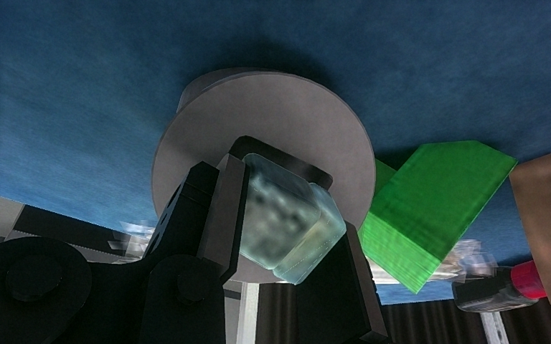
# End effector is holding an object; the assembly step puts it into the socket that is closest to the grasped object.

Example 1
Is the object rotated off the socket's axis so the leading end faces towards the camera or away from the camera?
towards

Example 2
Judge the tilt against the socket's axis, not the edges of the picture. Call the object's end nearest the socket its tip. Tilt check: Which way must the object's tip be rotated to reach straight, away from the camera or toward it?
The tip must be rotated 6° away from the camera.

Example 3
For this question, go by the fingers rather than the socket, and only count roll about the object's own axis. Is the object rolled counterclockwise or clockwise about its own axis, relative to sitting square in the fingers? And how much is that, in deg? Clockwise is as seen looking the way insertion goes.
clockwise, 1 degree

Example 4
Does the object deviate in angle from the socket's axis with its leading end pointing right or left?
right

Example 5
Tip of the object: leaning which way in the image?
Right

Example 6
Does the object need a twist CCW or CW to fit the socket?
It needs a 4° twist CCW.

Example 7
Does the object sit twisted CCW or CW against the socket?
It sits twisted 4° CW.
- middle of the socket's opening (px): [268, 189]
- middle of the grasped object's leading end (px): [271, 197]
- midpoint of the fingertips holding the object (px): [274, 224]
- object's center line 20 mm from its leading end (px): [279, 233]
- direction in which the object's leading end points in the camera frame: [-0.12, -0.41, 0.90]
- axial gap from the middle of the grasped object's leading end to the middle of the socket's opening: 6.8 mm
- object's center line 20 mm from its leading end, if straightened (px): [279, 226]
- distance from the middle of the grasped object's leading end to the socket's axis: 0.2 mm
